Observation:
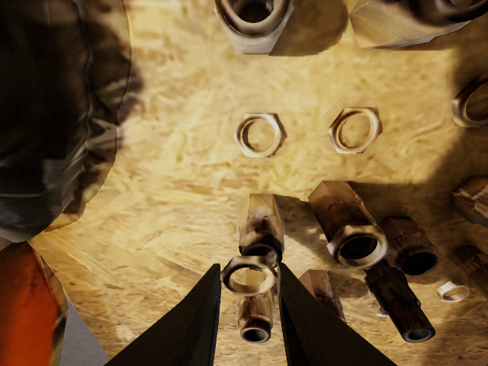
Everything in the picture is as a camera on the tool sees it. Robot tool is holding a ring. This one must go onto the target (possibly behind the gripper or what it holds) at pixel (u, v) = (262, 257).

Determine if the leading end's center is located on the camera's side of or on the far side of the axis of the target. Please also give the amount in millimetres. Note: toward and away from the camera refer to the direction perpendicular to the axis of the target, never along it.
4.2 mm to the far side
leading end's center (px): (249, 273)
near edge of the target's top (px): (262, 241)
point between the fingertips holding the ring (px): (248, 272)
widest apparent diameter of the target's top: 41 px
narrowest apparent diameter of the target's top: 29 px
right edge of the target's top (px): (282, 257)
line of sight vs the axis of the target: 47°
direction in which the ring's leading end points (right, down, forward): [0.01, -0.49, 0.87]
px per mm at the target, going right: 1.9
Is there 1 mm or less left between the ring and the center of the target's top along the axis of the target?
no
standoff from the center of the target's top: 6.8 mm
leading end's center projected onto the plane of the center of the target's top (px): (249, 262)
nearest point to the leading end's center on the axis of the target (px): (262, 267)
